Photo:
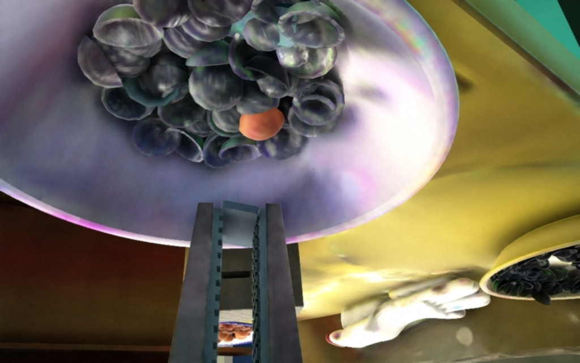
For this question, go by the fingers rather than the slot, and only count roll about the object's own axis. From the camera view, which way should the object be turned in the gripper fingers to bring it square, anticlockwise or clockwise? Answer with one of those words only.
anticlockwise

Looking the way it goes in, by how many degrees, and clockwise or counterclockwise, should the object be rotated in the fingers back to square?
It should be rotated 10° counterclockwise back to square.

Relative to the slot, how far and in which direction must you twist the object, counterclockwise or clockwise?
Twist it 13° counterclockwise.

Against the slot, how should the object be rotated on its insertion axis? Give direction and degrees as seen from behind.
Anticlockwise 13°

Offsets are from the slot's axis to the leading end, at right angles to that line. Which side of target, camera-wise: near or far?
Far.

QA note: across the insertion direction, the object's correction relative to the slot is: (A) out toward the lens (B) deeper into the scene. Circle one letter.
A
